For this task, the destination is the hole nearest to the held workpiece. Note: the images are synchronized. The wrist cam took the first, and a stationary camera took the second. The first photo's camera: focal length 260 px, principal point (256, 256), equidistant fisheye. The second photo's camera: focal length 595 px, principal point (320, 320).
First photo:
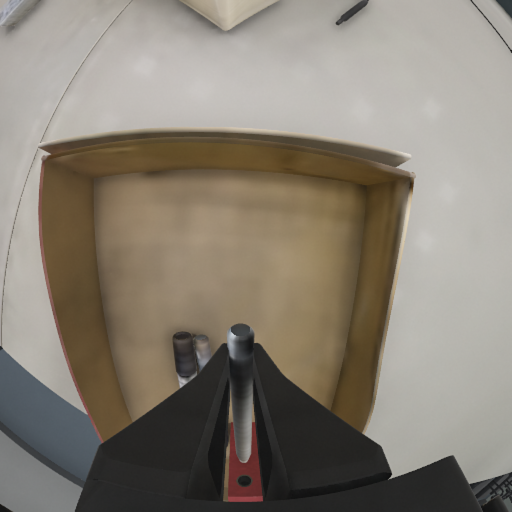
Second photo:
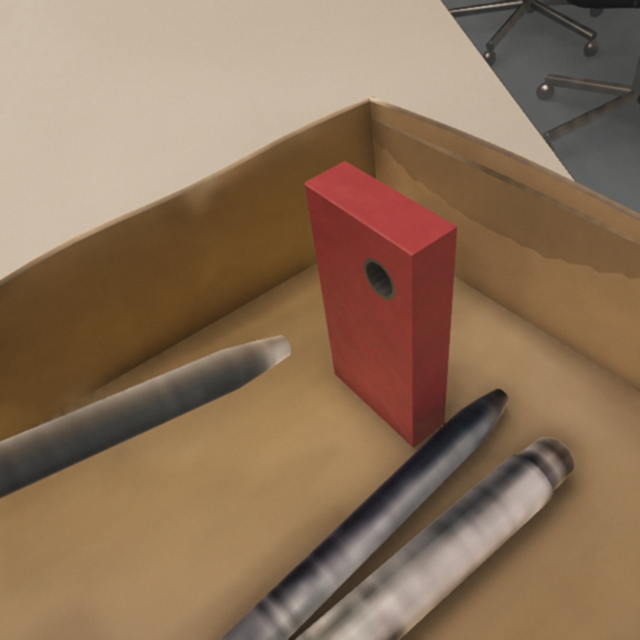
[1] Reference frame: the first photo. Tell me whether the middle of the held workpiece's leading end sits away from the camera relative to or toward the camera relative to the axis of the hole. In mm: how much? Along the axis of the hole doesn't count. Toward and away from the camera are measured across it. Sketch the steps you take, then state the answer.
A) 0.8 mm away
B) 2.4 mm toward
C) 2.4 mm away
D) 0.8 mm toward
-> The first photo: leading end at (243, 459), hole at (244, 480)
The second photo: leading end at (284, 345), hole at (379, 279)
Let g be the gap along the axis, d the offset away from the first photo's camera, and s the offset to the right in the first photo
s ≈ 0.3 mm
In the first photo it looks 17.7 mm out along the axis: 0.47 g + 0.88 d = 17.7
In the second photo it looks 30.4 mm out along the axis: 0.89 g + 0.35 d + 0.3 s = 30.4
Solving: g = 33.1 mm, d = 2.4 mm
Answer: C

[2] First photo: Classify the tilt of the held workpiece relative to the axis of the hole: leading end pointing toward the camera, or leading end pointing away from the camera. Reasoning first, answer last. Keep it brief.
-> If it were straight, the held workpiece would be seen about 33° from end-on
It's seen about 20° from end-on
Its rear end leans 33 - 20 = 13° toward the camera, so its leading end points away from the camera
Answer: away
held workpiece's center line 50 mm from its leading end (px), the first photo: (243, 434)
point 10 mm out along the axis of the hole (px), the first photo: (244, 475)
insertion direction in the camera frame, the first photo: [-0.01, 0.98, 0.21]
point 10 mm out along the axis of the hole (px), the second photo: (351, 296)
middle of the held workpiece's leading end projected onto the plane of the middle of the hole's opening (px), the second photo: (378, 284)
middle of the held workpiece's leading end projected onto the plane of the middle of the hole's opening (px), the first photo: (244, 478)

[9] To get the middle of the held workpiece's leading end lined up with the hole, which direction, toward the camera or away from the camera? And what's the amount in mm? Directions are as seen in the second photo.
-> toward, 1.9 mm
